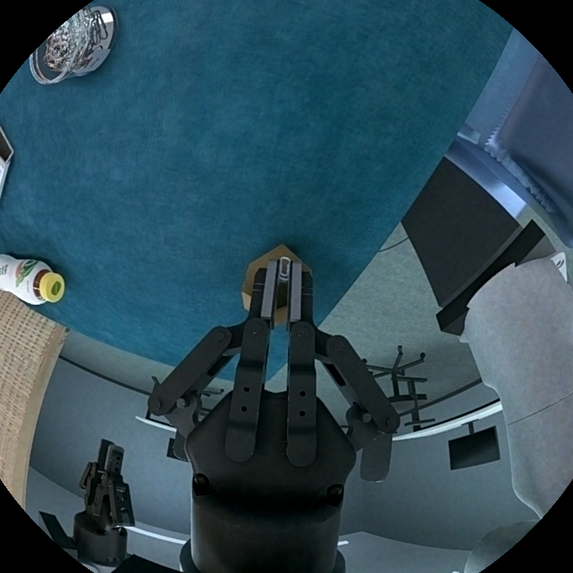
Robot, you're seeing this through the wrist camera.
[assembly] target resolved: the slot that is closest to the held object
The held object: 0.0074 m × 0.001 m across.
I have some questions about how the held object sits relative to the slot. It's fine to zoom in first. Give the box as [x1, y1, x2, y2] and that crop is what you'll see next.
[230, 220, 330, 320]
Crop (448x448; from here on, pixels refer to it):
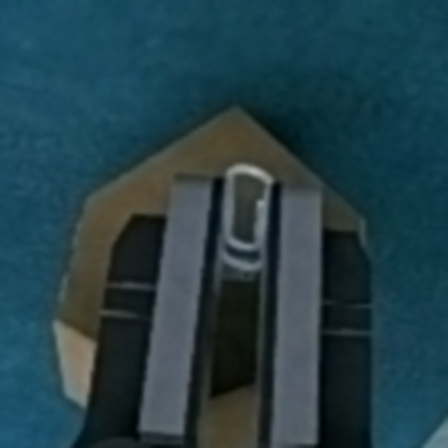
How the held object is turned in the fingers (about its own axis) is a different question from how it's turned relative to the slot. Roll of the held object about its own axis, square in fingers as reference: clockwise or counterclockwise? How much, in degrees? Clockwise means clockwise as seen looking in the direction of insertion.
11 deg clockwise
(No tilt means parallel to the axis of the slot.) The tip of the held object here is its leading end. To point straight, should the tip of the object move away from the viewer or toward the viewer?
toward
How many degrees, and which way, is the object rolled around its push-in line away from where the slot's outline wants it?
11° clockwise.
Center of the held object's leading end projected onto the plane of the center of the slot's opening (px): (240, 291)
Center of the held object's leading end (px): (241, 267)
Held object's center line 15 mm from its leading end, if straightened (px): (244, 194)
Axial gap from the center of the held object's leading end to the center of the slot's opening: 5.5 mm
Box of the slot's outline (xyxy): [182, 255, 249, 278]
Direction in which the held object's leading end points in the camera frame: [-0.04, 0.43, 0.90]
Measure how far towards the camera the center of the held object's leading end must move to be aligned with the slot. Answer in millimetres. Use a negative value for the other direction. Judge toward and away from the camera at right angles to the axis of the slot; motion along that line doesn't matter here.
-5.1
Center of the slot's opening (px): (216, 266)
